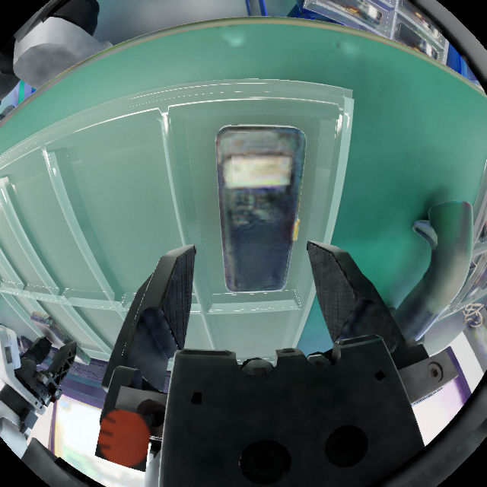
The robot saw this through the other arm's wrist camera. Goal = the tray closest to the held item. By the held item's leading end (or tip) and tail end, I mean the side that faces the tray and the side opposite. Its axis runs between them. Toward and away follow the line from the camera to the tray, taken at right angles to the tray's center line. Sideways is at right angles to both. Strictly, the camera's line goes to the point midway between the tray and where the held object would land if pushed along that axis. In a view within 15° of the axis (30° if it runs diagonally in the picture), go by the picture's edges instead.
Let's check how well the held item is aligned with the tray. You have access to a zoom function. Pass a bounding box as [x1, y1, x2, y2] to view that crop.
[0, 250, 170, 420]
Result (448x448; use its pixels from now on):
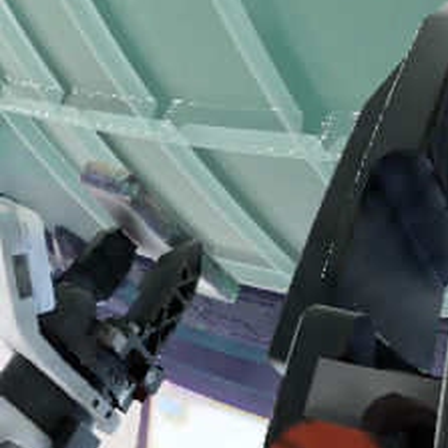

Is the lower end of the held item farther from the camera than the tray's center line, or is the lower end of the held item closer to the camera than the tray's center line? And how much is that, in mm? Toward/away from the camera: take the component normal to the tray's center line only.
Hard to tell from this view: somewhere between 6.0 mm closer and 11.0 mm farther. A closer look or another angle would help.

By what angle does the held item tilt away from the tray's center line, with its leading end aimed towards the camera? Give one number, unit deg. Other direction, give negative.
-0.2

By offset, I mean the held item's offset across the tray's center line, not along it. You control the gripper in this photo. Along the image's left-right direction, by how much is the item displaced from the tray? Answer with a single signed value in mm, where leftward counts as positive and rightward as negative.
+7.6 mm

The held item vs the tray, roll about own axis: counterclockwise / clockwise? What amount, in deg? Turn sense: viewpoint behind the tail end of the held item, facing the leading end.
Clockwise, 2.1 degrees
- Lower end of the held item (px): [167, 227]
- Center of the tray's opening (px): [184, 220]
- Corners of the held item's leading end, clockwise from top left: [87, 155], [135, 169], [243, 284], [193, 269]
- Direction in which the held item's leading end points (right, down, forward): [-0.02, -0.58, 0.81]
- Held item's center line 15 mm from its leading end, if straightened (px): [157, 250]
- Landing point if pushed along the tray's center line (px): [171, 217]
